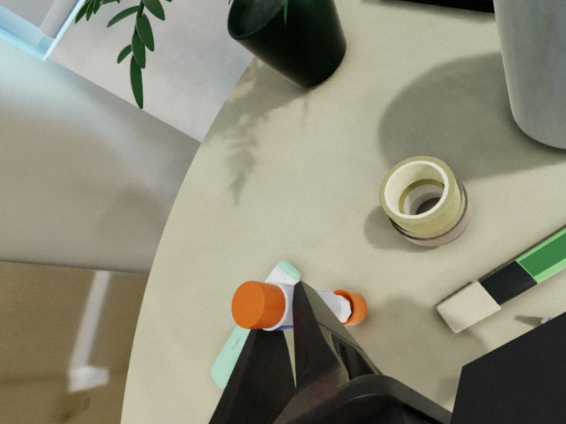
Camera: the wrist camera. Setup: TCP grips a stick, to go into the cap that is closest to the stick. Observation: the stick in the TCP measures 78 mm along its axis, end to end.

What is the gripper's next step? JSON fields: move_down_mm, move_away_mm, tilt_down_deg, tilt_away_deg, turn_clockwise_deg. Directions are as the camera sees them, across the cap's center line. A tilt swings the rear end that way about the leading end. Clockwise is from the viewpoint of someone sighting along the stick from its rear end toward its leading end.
{"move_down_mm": -1.5, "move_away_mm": 0.5, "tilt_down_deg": 0, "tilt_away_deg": 1, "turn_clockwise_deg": 0}

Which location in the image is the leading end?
(338, 309)

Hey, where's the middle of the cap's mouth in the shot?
(340, 307)

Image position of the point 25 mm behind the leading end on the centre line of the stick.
(317, 308)

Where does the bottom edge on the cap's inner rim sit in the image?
(339, 322)

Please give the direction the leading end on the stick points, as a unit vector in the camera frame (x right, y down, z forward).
[0.54, 0.27, 0.80]

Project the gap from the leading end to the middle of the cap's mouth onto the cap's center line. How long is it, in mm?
2.5 mm

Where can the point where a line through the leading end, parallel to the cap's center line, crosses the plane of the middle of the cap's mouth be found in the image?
(340, 309)

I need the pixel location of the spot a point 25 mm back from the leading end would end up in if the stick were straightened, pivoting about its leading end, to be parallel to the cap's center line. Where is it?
(317, 308)

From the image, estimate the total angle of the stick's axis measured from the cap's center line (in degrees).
0.8 deg
